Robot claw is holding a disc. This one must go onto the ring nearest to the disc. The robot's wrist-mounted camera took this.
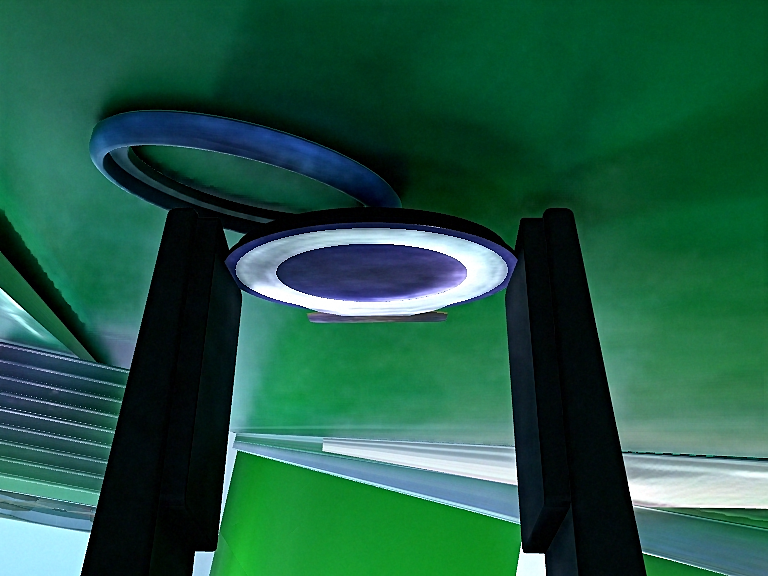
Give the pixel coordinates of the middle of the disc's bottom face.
[373, 271]

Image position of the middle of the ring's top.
[244, 201]

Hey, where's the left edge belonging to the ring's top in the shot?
[89, 165]

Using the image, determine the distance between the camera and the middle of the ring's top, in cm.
14.8 cm

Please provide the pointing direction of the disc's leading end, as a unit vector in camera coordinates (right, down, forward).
[0.00, -0.96, 0.29]

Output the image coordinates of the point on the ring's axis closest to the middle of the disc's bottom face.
[233, 245]

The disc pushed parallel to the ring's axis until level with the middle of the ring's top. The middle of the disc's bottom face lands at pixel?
[382, 227]

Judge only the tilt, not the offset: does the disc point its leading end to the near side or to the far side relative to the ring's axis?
far side

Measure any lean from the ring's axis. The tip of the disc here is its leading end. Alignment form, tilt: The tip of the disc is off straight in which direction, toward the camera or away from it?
The tip is off straight by 7° away from the camera.

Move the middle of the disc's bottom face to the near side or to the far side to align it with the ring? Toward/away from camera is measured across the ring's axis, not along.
far side

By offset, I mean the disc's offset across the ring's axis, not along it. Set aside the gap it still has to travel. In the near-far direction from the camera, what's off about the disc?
It's too near the camera.

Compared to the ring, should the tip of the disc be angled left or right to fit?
Right.

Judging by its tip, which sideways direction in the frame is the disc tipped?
Left
